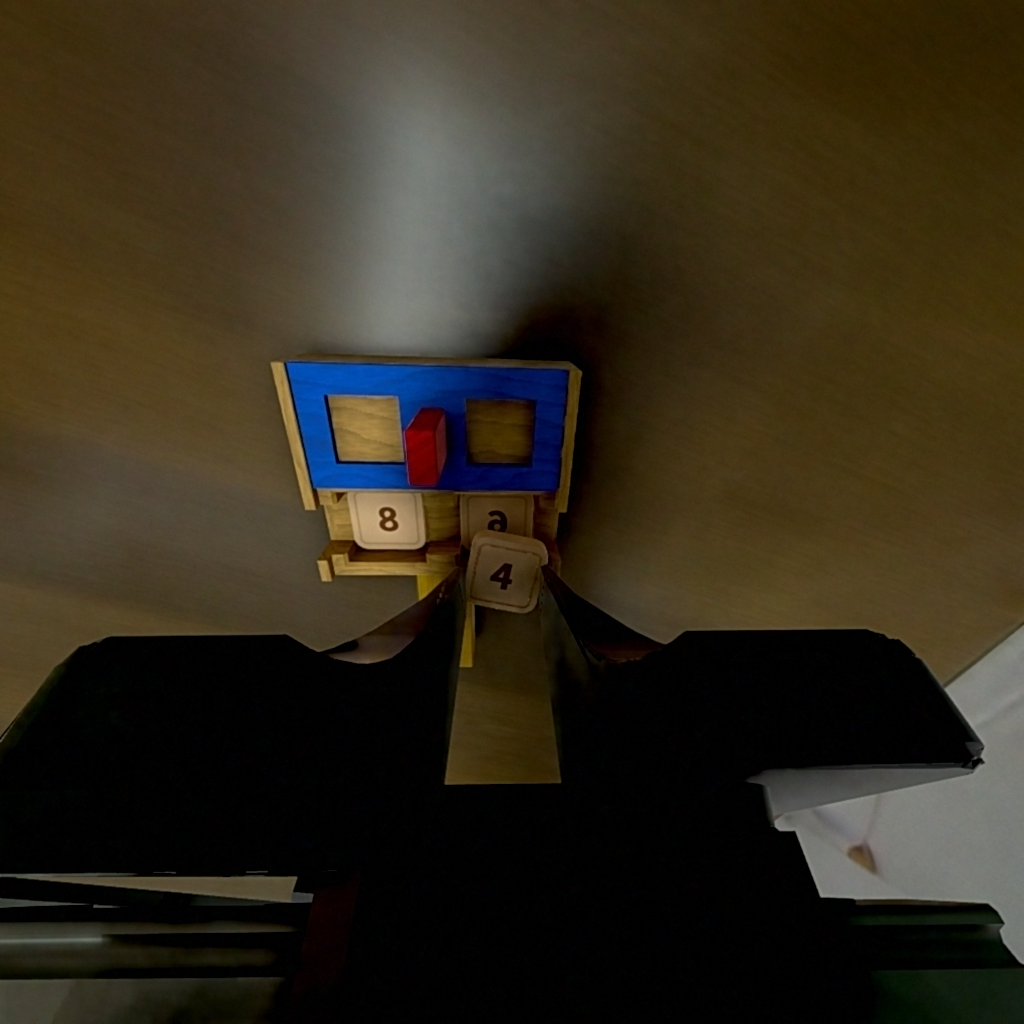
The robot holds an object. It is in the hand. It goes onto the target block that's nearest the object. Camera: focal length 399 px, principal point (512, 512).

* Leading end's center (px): (504, 567)
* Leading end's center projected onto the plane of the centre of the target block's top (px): (504, 552)
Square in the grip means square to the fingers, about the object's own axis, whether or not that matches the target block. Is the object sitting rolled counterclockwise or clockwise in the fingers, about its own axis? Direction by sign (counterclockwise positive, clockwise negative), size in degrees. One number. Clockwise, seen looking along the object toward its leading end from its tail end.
-13
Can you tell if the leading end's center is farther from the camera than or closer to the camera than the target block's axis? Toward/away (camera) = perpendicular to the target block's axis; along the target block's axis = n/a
Farther
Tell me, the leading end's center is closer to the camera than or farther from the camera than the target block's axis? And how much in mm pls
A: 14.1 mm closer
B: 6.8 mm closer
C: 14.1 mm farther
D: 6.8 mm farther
C
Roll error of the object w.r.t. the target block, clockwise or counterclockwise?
Clockwise
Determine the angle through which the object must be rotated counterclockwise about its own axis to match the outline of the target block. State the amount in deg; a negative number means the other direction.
11
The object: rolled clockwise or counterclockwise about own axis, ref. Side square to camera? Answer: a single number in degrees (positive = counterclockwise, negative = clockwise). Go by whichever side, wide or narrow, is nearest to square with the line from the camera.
-12
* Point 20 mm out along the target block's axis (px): (497, 551)
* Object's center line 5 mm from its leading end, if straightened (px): (505, 575)
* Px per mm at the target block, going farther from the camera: 2.2
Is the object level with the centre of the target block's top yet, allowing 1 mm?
No
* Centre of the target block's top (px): (496, 522)
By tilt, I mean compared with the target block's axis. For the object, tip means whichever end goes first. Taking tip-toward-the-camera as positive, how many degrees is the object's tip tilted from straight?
-10 degrees
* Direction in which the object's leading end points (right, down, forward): [-0.02, -0.31, 0.95]
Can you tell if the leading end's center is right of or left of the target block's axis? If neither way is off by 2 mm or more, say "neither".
Right
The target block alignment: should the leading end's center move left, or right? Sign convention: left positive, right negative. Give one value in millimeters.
2.6
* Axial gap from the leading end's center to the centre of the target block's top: 10.1 mm
